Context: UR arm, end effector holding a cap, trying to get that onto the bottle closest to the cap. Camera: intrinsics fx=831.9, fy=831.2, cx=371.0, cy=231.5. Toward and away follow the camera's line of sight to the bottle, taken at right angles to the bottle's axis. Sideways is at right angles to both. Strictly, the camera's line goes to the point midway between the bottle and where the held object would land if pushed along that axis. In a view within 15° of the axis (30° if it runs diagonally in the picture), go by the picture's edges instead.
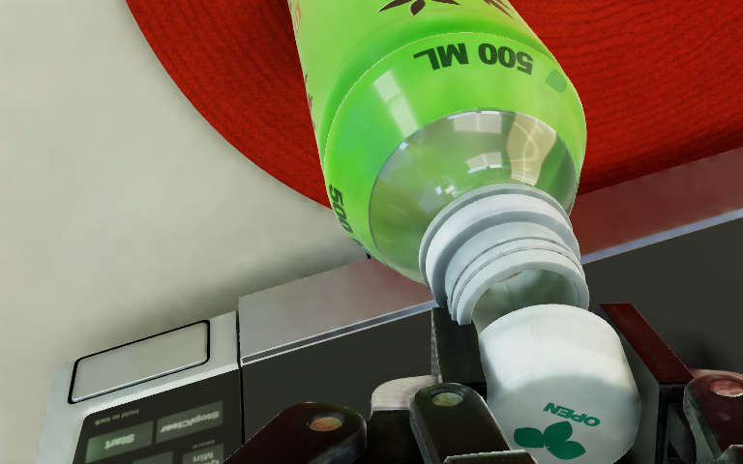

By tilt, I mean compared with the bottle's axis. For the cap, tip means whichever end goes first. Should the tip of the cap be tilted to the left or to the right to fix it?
The tip should be tilted to the left.

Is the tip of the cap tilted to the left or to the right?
The tip is tilted to the right.

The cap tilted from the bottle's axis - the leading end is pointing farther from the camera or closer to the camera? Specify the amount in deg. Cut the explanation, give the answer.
farther, 4°

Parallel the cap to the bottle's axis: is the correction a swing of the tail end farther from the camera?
yes

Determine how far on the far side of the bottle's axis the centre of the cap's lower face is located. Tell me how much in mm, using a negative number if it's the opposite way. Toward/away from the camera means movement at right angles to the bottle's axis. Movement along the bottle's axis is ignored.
+8

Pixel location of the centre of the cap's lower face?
(542, 361)

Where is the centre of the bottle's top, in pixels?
(525, 314)

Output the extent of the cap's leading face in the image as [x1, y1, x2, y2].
[463, 300, 621, 415]

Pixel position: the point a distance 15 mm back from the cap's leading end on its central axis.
(556, 421)

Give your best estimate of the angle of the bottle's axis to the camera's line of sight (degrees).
46°

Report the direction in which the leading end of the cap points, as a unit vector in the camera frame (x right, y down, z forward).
[0.00, -0.58, 0.82]

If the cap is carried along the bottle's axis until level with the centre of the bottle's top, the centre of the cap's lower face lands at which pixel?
(534, 342)

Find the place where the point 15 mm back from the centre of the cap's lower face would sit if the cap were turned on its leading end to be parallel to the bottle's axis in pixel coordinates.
(568, 421)

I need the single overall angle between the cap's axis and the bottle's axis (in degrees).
8°
